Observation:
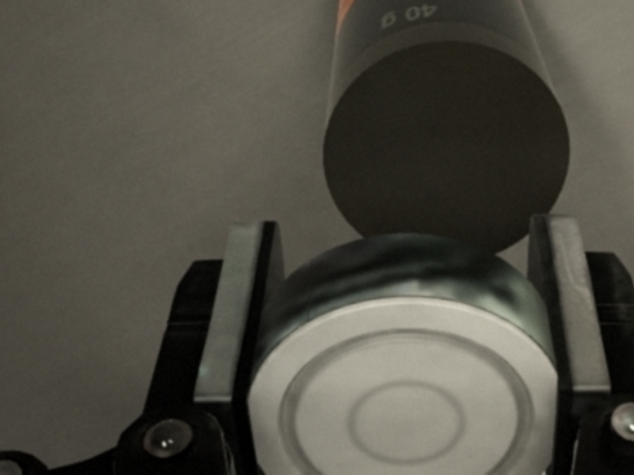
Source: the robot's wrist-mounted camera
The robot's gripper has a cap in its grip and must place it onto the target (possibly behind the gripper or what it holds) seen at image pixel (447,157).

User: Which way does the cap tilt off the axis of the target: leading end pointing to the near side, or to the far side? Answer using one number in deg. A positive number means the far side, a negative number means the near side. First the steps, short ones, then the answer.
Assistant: If it were straight, the cap would be seen about 35° from end-on
It's seen about 44° from end-on
Its rear end leans 44 - 35 = 9° to the far side, so its leading end points to the near side
So: -9
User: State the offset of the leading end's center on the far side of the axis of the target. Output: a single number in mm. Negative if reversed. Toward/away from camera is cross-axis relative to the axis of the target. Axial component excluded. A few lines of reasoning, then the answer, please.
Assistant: Leading end at (405,352), target at (447,157)
Gap along the axis ≈ 37.3 mm
Pushed straight on, it lands at (401,218)
Its miss has a component of 58.1 px to the far side
Scale that way ≈ 5.43 px/mm
Offset = 58.1 / 5.43 = 10.7 mm
So: 10.7
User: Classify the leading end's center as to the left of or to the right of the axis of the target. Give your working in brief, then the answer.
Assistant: Leading end at (405,352), target at (447,157)
Gap along the axis ≈ 37.3 mm
Pushed straight on, it lands at (401,218)
Its miss has a component of 49.6 px left
Scale that way ≈ 6.09 px/mm
Offset = 49.6 / 6.09 = 8.1 mm
So: left
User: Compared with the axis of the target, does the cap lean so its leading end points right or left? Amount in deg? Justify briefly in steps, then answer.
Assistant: Leading end at (405,352)
10 mm back along its center line: (406,407)
If it were straight, that would be at (406,398)
The difference has a component of 1.3 px left
At about 7.85 px/mm, that's 1.3 / 7.85 = 0.2 mm
Its rear end leans asin(0.2 / 10) = 1° that way, so its leading end points right
So: 1 degree right
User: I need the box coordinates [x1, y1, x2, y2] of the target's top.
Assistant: [323, 41, 569, 264]
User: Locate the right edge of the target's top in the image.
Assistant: (571,148)
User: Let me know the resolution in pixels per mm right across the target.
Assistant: 6.2
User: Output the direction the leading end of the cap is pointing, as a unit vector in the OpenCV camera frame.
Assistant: [-0.03, -0.51, 0.86]
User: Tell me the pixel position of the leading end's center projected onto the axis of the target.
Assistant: (461,279)
